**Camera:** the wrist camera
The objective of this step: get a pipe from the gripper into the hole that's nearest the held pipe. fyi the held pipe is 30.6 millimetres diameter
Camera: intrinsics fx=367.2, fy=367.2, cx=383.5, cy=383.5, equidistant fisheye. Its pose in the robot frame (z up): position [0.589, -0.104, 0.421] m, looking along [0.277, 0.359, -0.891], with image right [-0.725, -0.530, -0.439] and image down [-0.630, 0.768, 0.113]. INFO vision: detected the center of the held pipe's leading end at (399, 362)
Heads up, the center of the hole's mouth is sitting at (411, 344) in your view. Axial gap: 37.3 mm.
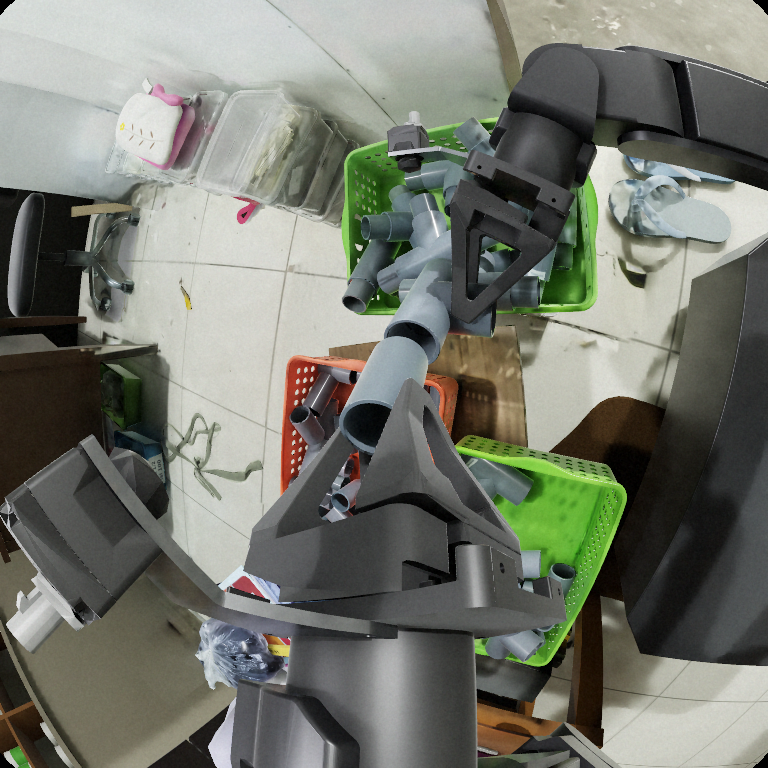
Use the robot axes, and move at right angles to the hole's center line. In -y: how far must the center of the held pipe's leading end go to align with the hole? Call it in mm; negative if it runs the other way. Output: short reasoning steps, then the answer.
Move right ≈ 1.4 mm, along [-0.94, -0.13, -0.33]
Move away from the camera ≈ 17.7 mm, along [0.04, 0.88, -0.48]
y: 1.4 × -0.13 + 17.7 × 0.88 = 15.4 mm
Answer: -15.4
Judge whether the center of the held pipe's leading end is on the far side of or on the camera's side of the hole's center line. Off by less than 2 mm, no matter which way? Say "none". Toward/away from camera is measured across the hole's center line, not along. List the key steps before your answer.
Leading end at (399, 362), hole at (411, 344)
Gap along the axis ≈ 37.3 mm
Pushed straight in, it lands at (419, 323)
Its miss has a component of 21.9 px towards the camera
Scale that way ≈ 1.24 px/mm
Offset = 21.9 / 1.24 = 17.7 mm
Answer: Camera's side
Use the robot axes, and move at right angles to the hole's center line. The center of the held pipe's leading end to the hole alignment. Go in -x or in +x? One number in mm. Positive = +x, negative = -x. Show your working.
Move right ≈ 1.4 mm, along [-0.94, -0.13, -0.33]
Move away from the camera ≈ 17.7 mm, along [0.04, 0.88, -0.48]
x: 1.4 × -0.94 + 17.7 × 0.04 = -0.6 mm
Answer: -0.6
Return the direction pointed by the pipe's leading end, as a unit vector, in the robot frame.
[0.41, -0.23, -0.88]
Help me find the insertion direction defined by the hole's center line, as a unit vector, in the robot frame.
[0.35, -0.46, -0.82]
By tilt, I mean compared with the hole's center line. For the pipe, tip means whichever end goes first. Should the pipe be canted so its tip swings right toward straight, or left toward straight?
Right
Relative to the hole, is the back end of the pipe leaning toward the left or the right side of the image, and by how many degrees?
Toward the right side, 4 degrees
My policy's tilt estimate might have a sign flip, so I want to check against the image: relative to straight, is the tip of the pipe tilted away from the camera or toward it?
The tip is tilted away from the camera.
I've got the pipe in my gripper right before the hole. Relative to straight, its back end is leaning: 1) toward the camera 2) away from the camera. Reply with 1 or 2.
1
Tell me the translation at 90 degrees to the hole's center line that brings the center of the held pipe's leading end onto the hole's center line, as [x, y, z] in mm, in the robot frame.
[-0.6, 15.4, -8.9]
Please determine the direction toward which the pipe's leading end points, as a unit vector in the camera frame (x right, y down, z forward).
[0.21, -0.54, 0.82]
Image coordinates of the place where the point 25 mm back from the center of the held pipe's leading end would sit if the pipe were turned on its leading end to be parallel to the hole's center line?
(383, 394)
